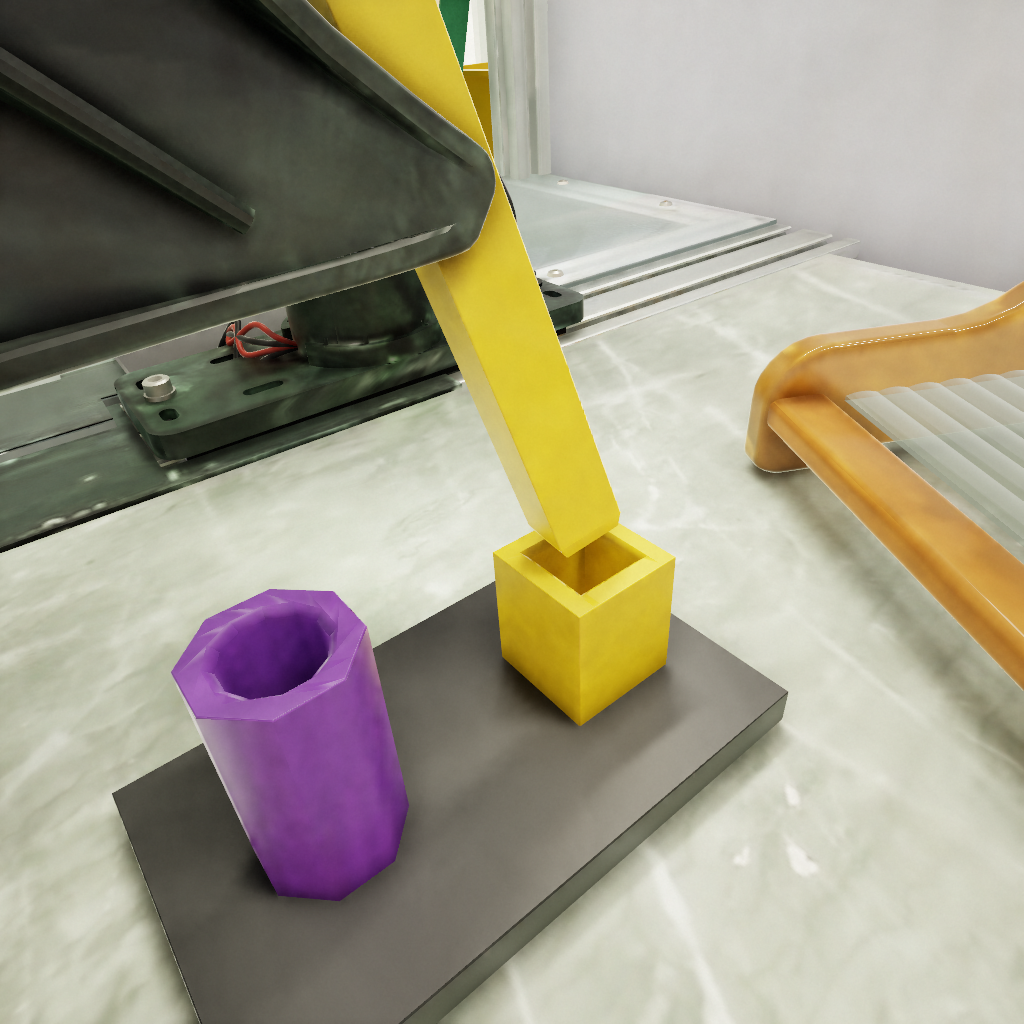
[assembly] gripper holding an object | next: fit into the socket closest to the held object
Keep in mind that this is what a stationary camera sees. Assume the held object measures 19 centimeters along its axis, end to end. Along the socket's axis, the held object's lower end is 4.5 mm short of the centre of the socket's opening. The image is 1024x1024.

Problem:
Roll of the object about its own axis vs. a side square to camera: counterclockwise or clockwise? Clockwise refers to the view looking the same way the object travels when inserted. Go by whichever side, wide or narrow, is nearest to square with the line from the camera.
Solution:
counterclockwise

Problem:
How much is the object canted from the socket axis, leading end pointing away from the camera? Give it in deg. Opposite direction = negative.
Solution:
-1

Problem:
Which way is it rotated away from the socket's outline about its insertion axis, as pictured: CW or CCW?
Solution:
CW

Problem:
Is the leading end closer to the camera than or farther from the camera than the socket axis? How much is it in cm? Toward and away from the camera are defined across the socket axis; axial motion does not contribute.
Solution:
farther, 0.2 cm

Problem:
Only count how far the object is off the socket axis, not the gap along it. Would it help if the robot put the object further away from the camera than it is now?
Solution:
No

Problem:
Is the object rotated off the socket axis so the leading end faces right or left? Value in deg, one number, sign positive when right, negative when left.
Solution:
+18

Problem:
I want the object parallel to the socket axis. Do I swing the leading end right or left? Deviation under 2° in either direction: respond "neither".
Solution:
left

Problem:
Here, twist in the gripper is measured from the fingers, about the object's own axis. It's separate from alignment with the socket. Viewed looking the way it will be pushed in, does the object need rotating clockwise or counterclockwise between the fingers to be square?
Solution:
counterclockwise

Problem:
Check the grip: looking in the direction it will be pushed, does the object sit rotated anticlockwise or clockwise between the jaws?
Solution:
It sits rotated clockwise between the jaws.
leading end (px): (578, 530)
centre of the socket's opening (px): (582, 554)
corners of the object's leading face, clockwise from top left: (536, 535), (588, 503), (622, 525), (567, 560)
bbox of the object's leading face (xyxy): [536, 503, 622, 560]
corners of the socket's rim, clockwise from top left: (523, 552), (584, 518), (643, 555), (580, 594)
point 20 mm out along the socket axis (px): (582, 468)
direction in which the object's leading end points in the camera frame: [0.36, 0.79, 0.50]
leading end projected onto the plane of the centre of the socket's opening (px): (578, 548)
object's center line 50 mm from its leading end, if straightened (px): (576, 278)
